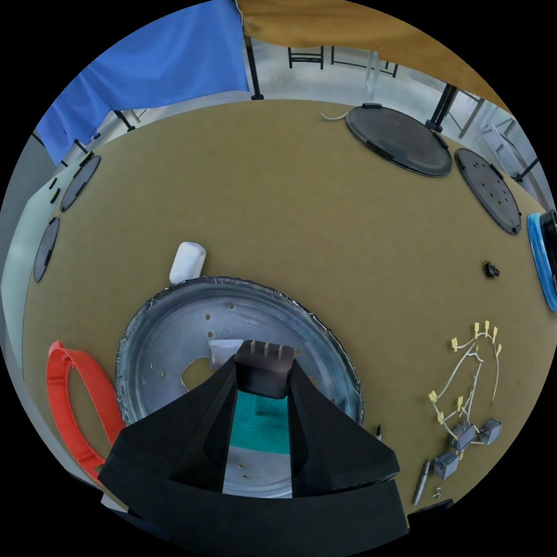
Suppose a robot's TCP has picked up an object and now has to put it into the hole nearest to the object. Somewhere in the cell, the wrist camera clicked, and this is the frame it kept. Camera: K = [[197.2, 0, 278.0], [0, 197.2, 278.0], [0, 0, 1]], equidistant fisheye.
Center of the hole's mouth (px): (275, 406)
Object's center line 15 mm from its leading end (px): (264, 363)
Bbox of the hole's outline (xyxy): [249, 394, 298, 419]
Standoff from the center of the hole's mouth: 27 mm
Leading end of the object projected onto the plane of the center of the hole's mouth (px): (263, 416)
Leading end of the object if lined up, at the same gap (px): (277, 373)
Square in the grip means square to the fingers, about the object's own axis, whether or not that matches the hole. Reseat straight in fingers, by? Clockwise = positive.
-11°
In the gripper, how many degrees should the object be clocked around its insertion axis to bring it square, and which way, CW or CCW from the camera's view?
11° CCW
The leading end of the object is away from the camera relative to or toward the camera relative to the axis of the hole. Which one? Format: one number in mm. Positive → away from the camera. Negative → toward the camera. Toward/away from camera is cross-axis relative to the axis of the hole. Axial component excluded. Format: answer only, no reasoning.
-11
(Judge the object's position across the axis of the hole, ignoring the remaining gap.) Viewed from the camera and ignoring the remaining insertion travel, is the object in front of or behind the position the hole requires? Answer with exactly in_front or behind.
in_front
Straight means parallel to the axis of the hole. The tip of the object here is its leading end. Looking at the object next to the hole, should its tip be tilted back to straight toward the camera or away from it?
Its tip should be tilted back toward the camera.
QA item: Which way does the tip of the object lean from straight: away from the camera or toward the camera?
The tip leans 13° away from the camera.
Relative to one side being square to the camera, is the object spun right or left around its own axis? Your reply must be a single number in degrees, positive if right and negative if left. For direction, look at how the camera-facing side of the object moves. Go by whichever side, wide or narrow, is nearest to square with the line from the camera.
-13
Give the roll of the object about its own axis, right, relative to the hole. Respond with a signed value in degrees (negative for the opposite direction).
-4
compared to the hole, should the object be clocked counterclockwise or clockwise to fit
counterclockwise
